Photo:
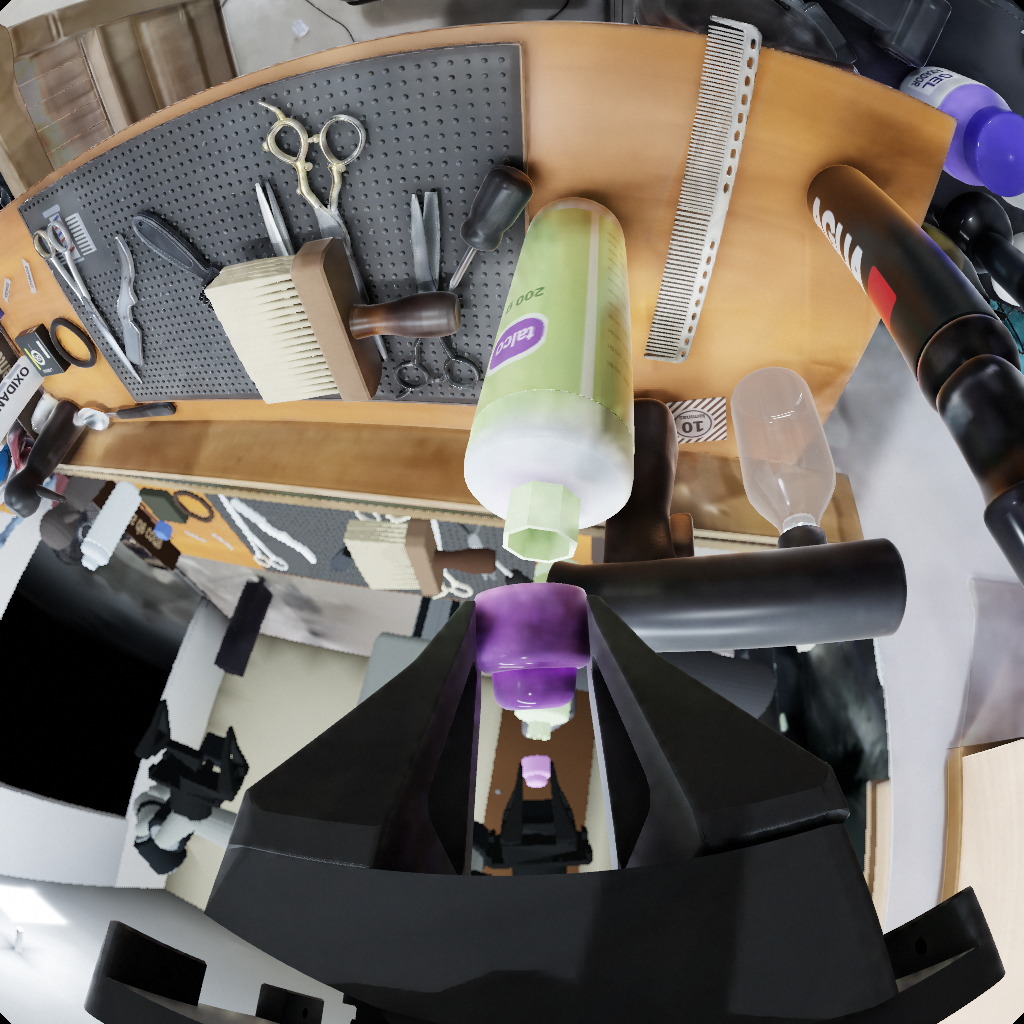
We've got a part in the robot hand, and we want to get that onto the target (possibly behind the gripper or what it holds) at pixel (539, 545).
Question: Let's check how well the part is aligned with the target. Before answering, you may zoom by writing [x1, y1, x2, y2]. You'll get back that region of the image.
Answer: [280, 340, 700, 760]
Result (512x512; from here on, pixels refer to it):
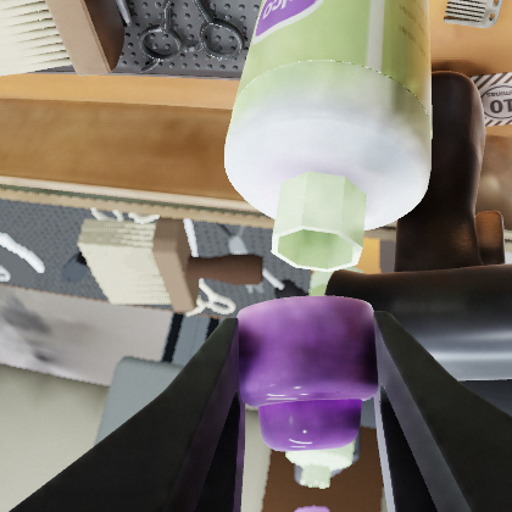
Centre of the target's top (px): [315, 250]
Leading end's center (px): [304, 311]
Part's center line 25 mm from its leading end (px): [311, 436]
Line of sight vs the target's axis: 62°
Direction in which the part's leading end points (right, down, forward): [-0.05, -0.92, 0.38]
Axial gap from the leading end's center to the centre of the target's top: 0.0205 m
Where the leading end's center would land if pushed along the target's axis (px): [316, 223]
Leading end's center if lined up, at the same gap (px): [304, 332]
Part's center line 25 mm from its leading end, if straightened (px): [287, 432]
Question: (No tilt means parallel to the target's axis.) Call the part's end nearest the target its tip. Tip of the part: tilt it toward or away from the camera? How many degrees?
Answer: Away, 10°
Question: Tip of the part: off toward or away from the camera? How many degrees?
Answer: Toward, 10°
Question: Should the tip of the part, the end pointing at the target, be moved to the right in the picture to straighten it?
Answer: Yes
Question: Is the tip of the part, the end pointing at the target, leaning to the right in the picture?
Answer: No
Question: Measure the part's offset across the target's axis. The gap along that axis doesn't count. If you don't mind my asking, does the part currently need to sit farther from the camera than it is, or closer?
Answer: farther
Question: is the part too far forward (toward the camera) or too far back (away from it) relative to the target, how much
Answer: too far forward, 12.1 mm
